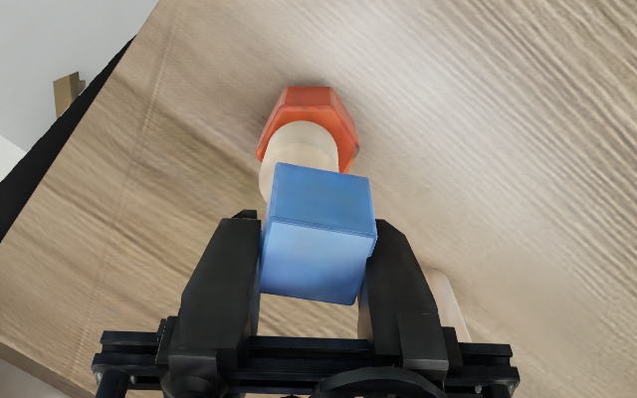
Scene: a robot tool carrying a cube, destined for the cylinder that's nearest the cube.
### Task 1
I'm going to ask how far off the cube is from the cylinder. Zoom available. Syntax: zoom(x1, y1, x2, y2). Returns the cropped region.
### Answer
zoom(260, 80, 460, 280)
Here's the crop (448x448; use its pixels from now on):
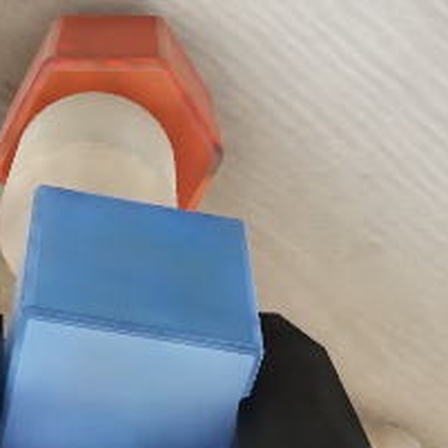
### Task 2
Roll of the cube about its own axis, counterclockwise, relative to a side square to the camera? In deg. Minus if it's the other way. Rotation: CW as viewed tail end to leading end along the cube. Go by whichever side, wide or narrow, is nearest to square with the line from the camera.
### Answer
-11.2
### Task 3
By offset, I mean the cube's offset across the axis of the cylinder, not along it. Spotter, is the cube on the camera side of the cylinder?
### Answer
Yes
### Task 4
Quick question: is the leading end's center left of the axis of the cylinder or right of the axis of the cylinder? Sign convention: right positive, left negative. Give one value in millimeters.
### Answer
+5.6
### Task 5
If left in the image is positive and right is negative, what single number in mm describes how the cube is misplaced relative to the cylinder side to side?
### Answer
-5.6 mm
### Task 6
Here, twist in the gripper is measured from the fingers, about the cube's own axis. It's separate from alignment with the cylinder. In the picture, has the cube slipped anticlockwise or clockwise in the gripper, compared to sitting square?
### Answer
clockwise
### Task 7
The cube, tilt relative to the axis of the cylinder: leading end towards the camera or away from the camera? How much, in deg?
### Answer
12.4 degrees towards
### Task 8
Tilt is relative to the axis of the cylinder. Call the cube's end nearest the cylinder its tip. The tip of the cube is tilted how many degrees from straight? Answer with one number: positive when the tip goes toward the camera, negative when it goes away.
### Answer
+12.4°
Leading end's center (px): [122, 280]
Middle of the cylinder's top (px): [87, 229]
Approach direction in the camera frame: [0.00, -0.39, 0.92]
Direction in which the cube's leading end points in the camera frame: [0.00, -0.58, 0.81]
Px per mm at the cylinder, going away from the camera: 5.9
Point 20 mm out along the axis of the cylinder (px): [82, 280]
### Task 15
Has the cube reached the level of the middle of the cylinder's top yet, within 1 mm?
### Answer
No
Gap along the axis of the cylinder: 21.2 mm
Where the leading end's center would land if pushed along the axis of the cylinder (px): [123, 226]
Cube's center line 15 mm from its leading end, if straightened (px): [121, 325]
